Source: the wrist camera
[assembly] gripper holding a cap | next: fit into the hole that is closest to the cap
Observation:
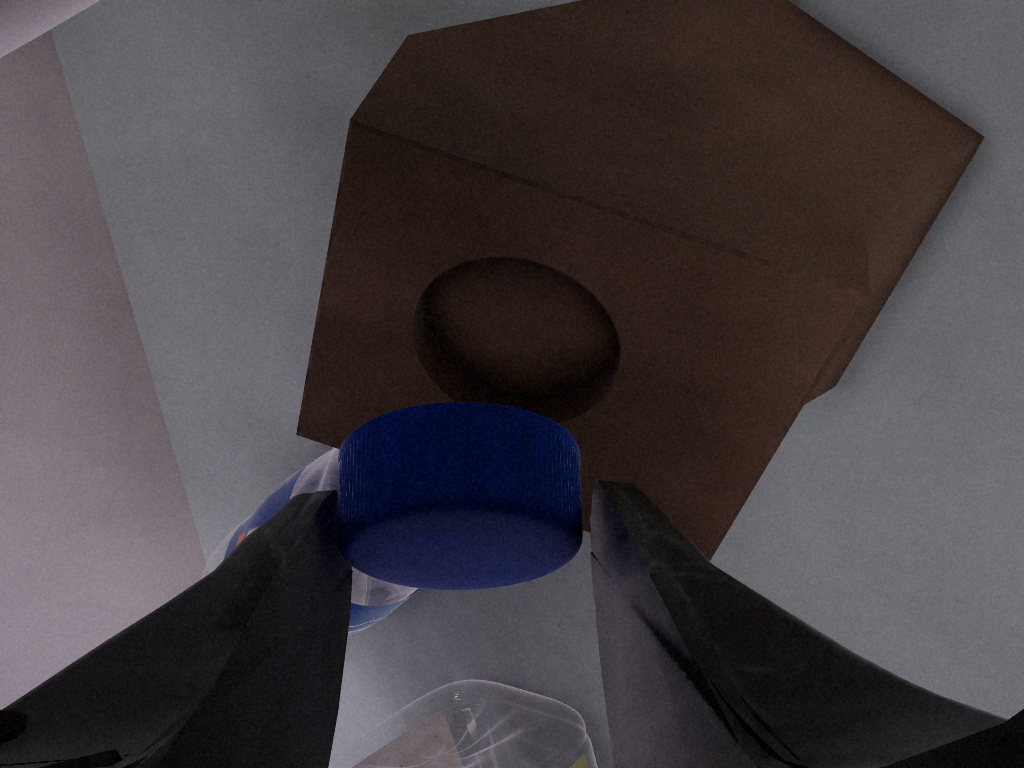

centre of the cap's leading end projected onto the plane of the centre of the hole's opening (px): (514, 302)
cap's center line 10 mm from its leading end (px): (460, 531)
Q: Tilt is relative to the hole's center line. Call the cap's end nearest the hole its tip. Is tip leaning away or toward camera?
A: toward
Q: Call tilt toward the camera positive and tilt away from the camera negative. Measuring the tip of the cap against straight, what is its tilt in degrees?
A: +17°
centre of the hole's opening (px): (514, 346)
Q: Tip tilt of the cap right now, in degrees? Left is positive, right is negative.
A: +18°
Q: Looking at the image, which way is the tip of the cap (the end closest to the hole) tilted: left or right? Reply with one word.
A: left
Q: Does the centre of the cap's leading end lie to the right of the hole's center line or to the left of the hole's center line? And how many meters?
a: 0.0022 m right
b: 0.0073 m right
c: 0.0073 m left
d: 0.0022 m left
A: d
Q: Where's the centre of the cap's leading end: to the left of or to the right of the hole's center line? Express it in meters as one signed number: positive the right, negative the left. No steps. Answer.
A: -0.0022
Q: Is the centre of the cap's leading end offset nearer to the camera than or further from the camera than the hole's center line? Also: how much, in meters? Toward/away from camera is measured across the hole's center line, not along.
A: 0.0082 m nearer
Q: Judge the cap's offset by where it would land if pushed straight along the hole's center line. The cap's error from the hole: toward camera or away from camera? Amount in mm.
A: Toward camera, 8.2 mm.
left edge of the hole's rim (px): (414, 312)
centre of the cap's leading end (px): (459, 457)
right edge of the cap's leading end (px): (576, 463)
